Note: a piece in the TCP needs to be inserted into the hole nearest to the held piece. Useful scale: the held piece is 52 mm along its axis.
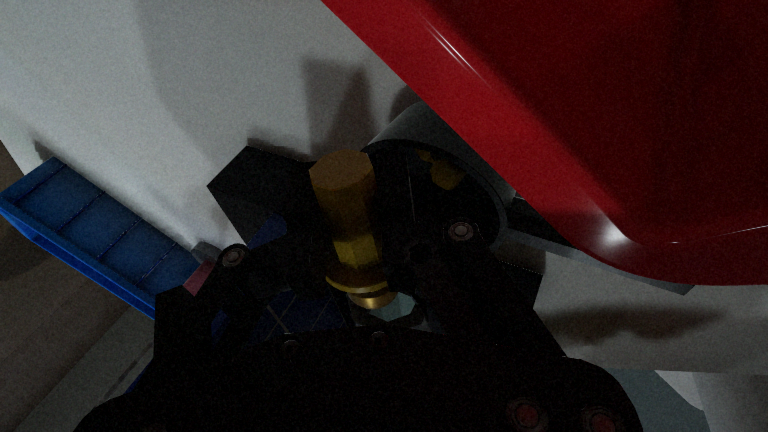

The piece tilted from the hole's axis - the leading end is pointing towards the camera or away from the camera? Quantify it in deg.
Towards, 6°
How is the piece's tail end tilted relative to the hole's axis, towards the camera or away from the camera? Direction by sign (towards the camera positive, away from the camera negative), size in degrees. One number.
-6
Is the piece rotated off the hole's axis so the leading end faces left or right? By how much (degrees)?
Right, 1°
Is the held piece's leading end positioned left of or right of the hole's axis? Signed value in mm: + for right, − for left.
-4
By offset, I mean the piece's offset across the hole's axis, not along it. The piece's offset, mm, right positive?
-4 mm
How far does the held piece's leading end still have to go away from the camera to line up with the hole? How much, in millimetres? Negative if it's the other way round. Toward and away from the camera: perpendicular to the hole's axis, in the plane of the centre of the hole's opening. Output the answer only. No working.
0
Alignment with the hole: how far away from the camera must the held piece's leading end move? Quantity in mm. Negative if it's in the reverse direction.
0
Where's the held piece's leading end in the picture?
(375, 290)
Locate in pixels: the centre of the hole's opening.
(389, 291)
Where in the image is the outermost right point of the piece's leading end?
(398, 284)
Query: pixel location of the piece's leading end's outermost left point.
(352, 296)
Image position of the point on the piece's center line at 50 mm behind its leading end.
(341, 174)
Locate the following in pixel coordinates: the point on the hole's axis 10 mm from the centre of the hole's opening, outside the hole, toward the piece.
(386, 276)
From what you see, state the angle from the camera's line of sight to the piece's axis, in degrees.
36°
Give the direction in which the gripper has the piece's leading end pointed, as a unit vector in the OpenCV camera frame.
[0.15, 0.70, 0.70]
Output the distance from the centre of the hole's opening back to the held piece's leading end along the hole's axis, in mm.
4 mm
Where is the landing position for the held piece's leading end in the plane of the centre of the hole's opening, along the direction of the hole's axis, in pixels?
(377, 295)
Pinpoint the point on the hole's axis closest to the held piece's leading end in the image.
(388, 286)
